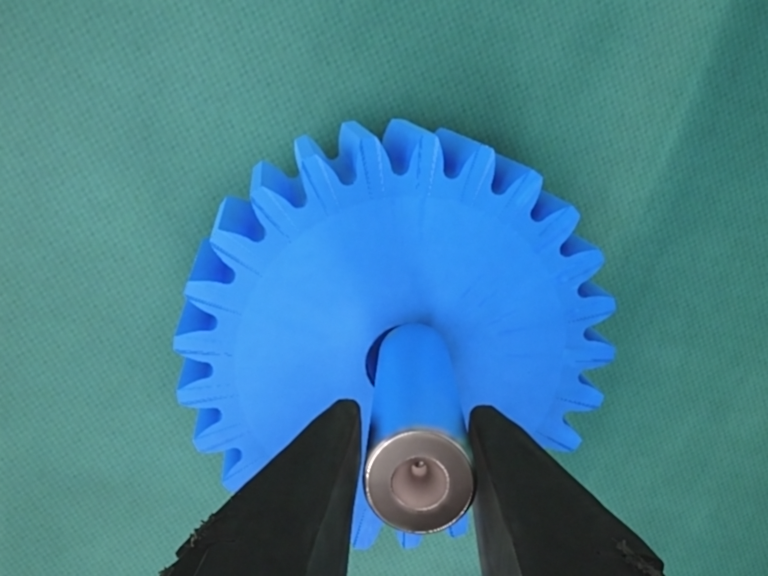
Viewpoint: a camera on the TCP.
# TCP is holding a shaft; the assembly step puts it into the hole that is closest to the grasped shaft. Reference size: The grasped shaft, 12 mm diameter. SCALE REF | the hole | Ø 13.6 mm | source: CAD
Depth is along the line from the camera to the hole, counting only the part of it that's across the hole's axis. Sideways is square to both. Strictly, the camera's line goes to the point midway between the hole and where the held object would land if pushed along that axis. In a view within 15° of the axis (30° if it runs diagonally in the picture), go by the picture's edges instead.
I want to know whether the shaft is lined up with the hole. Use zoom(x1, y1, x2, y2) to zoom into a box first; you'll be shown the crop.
zoom(260, 200, 600, 540)
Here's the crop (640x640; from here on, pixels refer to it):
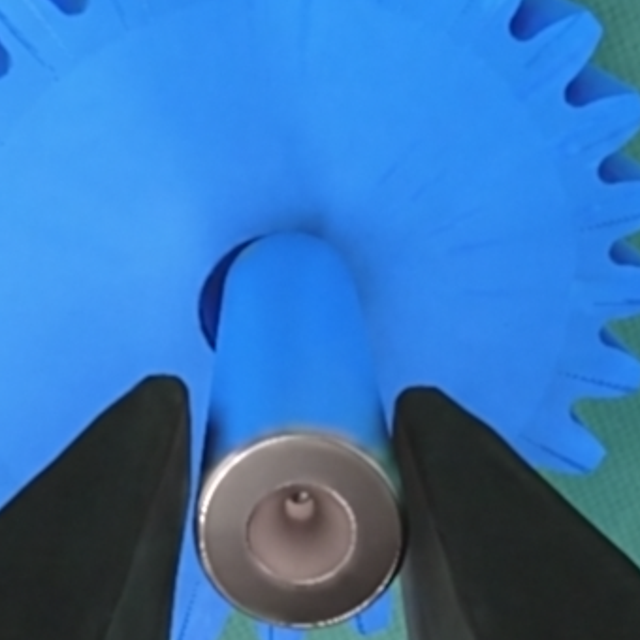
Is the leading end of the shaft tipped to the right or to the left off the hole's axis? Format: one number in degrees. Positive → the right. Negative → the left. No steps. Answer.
6
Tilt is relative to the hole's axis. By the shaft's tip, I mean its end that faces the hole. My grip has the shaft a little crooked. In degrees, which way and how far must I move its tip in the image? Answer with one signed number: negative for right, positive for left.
6°
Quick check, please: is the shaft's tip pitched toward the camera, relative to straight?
No
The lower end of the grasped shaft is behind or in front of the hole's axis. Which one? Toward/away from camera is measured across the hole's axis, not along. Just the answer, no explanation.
in front
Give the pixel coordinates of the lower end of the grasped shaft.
[289, 294]
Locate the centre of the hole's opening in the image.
[274, 305]
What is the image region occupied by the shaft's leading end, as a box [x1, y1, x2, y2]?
[224, 231, 354, 357]
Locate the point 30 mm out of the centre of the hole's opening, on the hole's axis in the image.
[347, 468]
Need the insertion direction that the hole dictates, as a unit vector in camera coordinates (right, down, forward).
[-0.16, -0.31, 0.94]
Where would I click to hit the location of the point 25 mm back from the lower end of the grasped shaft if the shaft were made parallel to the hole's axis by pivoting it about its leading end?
[355, 428]
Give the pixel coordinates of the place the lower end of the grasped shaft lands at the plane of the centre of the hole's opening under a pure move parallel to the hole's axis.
[279, 274]
